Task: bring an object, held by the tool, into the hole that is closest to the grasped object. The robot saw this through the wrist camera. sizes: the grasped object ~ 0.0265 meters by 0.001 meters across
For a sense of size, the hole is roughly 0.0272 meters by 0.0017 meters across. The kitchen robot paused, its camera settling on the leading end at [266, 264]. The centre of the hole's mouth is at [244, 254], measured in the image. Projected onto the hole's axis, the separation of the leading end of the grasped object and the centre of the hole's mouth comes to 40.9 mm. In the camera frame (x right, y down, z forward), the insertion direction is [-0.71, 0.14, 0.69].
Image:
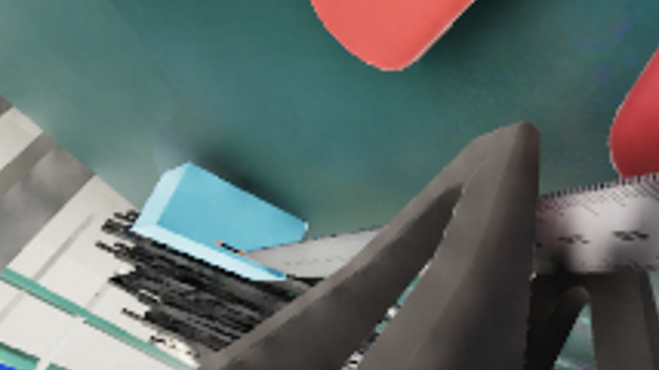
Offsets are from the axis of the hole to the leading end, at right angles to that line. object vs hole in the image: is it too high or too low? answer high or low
low

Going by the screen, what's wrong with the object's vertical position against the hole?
It's low

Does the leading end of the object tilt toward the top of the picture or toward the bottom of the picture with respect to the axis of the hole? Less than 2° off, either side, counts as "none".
none

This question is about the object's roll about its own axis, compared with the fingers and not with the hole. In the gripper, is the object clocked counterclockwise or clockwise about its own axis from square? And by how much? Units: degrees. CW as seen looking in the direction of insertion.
9° counterclockwise

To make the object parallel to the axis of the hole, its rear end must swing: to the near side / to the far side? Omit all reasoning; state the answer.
Far side

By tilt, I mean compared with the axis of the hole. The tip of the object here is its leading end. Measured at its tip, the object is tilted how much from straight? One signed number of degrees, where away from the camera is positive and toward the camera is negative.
+10°

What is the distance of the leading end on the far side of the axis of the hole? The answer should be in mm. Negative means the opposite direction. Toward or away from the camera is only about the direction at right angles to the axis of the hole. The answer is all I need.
-8

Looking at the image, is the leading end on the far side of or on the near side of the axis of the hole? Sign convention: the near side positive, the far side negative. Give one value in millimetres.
+8
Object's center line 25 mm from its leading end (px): [284, 263]
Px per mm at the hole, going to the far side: 1.9
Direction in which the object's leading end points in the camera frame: [-0.57, 0.18, 0.80]
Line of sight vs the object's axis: 16°
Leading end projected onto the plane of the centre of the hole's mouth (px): [228, 265]
